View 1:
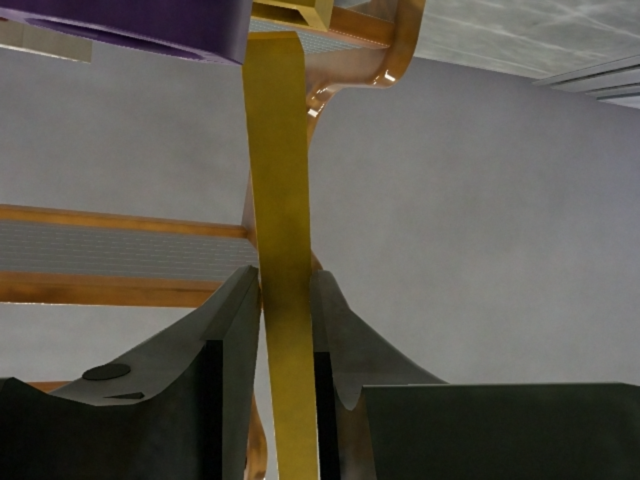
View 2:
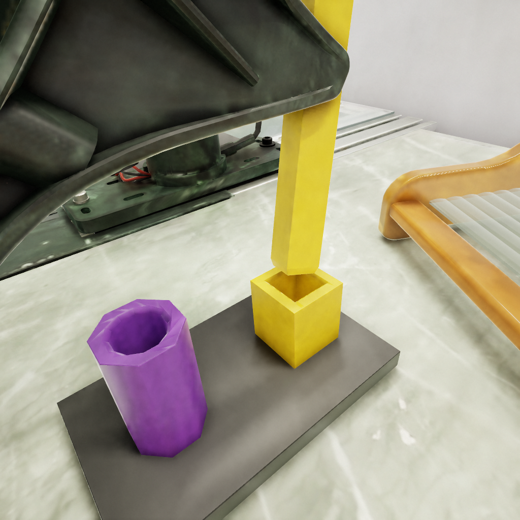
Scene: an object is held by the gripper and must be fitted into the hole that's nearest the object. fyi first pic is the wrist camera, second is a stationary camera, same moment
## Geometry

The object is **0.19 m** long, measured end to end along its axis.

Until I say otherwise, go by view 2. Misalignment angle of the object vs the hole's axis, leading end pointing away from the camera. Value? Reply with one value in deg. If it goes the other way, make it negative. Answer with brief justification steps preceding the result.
If it were straight, the object would be seen about 53° from end-on
It's seen about 72° from end-on
Its back end leans 72 - 53 = 19° further from the camera, so its leading end points nearer to the camera
Answer: -19
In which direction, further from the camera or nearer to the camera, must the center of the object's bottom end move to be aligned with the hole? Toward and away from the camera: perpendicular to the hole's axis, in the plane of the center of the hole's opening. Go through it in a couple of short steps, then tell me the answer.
View 2: leading end at (293, 269), hole at (296, 281)
View 1: leading end at (270, 34), hole at (265, 11)
Let g be the gap along the axis, d the offset away from view 2's camera, and s the offset to the right in view 2
s ≈ -0.9 mm
In view 2 it looks 4.6 mm out along the axis: 0.78 g + 0.62 d = 4.6
In view 1 it looks 2.0 mm across the axis (right is positive): 0.88 d - 0.47 s = 2.0
Solving: g = 4.5 mm, d = 1.8 mm
Answer: Nearer
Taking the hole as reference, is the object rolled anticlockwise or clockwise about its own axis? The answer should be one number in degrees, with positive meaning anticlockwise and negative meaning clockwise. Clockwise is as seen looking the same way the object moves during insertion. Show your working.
Across its leading end, its midline runs from (278, 270) to (307, 268)
Matched to the hole, that would run from (281, 271) to (305, 267)
So it's rolled about 14° clockwise
Answer: -14
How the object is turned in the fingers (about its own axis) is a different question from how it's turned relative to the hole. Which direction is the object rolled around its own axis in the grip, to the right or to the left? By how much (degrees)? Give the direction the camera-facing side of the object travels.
5° left
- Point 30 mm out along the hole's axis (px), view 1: (245, 145)
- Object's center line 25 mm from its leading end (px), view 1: (277, 141)
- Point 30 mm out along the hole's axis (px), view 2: (295, 213)
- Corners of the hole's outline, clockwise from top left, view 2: (265, 280), (297, 263), (326, 282), (294, 301)
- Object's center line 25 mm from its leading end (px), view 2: (300, 205)
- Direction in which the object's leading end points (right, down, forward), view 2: [-0.08, 0.95, 0.29]
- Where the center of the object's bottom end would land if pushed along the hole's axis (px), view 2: (293, 278)
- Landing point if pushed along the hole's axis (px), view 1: (274, 13)
